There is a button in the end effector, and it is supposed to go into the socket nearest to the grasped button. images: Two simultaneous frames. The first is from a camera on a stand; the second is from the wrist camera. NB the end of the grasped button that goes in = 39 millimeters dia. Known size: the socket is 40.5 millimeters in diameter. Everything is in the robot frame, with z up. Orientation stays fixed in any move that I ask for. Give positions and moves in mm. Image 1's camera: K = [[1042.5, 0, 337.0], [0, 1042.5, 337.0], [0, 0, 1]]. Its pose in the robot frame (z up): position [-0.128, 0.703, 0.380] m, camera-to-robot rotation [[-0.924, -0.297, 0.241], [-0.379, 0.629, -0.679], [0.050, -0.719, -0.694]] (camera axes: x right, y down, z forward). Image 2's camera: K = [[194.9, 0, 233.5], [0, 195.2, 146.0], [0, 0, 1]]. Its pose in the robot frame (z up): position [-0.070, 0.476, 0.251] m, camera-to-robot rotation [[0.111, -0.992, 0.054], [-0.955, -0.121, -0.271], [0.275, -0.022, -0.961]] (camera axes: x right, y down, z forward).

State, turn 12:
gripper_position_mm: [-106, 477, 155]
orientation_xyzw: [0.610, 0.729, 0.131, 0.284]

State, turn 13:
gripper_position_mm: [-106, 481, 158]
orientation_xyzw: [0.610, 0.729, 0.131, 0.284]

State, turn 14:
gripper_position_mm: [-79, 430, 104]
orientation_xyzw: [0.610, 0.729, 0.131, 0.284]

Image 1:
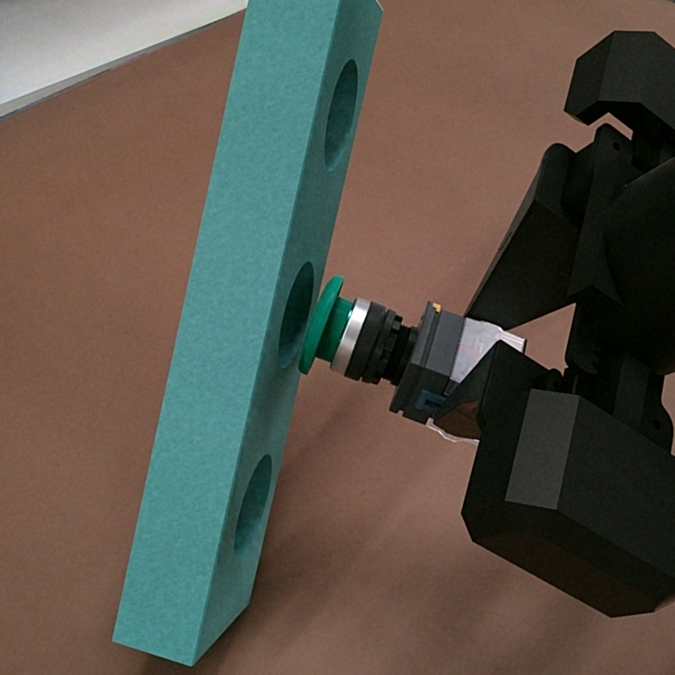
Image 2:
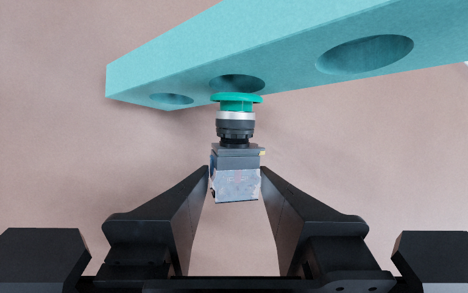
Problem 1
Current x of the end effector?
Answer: -79 mm
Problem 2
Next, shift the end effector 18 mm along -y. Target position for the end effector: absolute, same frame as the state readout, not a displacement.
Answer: [-79, 412, 104]
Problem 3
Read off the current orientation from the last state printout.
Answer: [0.610, 0.729, 0.131, 0.284]
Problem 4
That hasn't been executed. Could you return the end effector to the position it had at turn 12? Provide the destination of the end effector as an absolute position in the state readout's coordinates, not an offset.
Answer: [-106, 477, 155]
